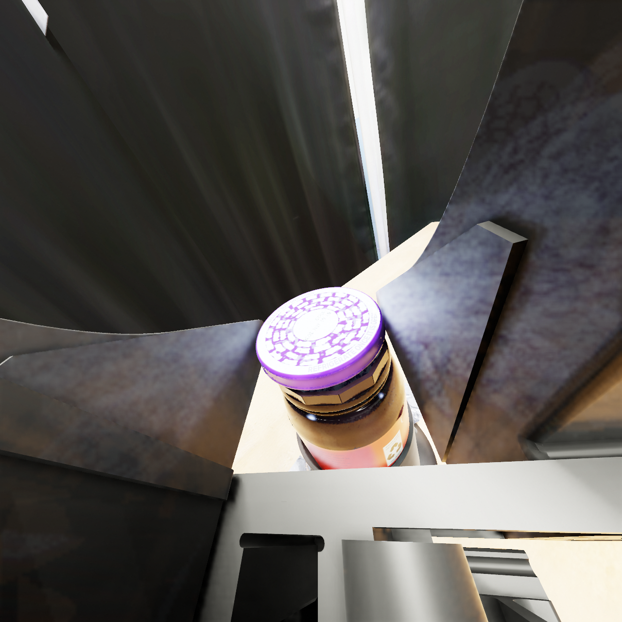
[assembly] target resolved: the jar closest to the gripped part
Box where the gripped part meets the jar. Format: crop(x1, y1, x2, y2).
crop(200, 230, 440, 470)
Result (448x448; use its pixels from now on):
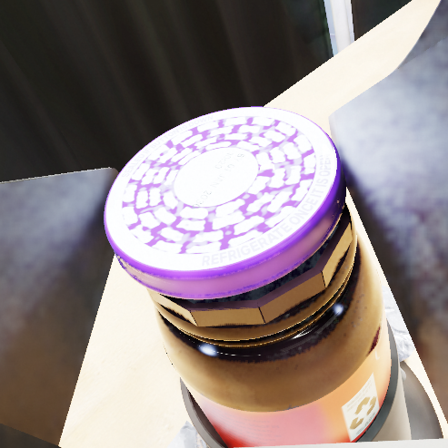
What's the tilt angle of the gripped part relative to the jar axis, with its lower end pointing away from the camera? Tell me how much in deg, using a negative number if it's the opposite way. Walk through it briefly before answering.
If it were straight, the gripped part would be seen about 52° from end-on
It's seen about 49° from end-on
Its top leans 52 - 49 = 3° closer to the camera, so its lower end points farther from the camera
Answer: 3
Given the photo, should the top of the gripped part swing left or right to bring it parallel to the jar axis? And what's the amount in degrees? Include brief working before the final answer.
Lower end at (222, 193)
10 mm back along its center line: (212, 166)
If it were straight, that would be at (211, 166)
The difference has a component of 0.0 px left
At about 3.72 px/mm, that's 0.0 / 3.72 = 0.0 mm
Its top leans asin(0.0 / 10) = 0° that way
Answer: 0°
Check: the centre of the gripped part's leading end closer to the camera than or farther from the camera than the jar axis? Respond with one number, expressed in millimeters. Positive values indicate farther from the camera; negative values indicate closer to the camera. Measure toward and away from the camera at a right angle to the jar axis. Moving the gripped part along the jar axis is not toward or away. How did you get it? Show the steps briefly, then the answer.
Lower end at (222, 193), jar at (234, 213)
Gap along the axis ≈ 4.0 mm
Pushed straight on, it lands at (226, 203)
Its miss has a component of 12.1 px farther from the camera
Scale that way ≈ 2.33 px/mm
Offset = 12.1 / 2.33 = 5.2 mm
Answer: 5.2
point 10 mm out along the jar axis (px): (224, 186)
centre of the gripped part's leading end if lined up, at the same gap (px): (230, 202)
